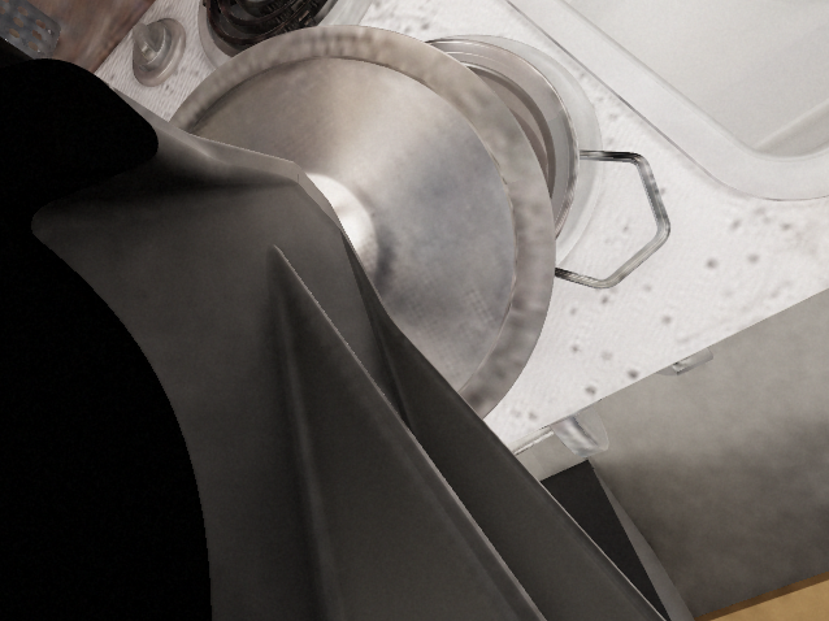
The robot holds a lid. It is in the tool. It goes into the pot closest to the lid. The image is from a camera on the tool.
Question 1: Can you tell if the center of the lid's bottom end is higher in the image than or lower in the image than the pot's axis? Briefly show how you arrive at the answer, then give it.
Leading end at (307, 255), pot at (405, 176)
Gap along the axis ≈ 52.5 mm
Pushed straight in, it lands at (385, 284)
Its miss has a component of 105.3 px down in the image
Scale that way ≈ 2.83 px/mm
Offset = 105.3 / 2.83 = 37.2 mm
Answer: Lower
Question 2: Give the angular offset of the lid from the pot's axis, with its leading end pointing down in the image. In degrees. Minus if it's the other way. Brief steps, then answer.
Leading end at (307, 255)
10 mm back along its center line: (287, 256)
If it were straight, that would be at (280, 245)
The difference has a component of 11.1 px down in the image
At about 5.11 px/mm, that's 11.1 / 5.11 = 2.2 mm
Its rear end leans asin(2.2 / 10) = 13° that way, so its leading end points up in the image
Answer: -13
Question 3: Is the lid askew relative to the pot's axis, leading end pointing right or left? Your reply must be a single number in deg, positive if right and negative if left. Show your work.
Leading end at (307, 255)
10 mm back along its center line: (287, 256)
If it were straight, that would be at (280, 245)
The difference has a component of 5.8 px right
At about 4.42 px/mm, that's 5.8 / 4.42 = 1.3 mm
Its rear end leans asin(1.3 / 10) = 7° that way, so its leading end points left
Answer: -7
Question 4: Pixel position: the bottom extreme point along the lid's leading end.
(322, 471)
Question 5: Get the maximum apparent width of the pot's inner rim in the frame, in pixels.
300
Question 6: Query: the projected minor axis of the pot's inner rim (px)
253
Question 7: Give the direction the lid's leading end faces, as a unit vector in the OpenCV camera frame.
[0.31, -0.05, 0.95]
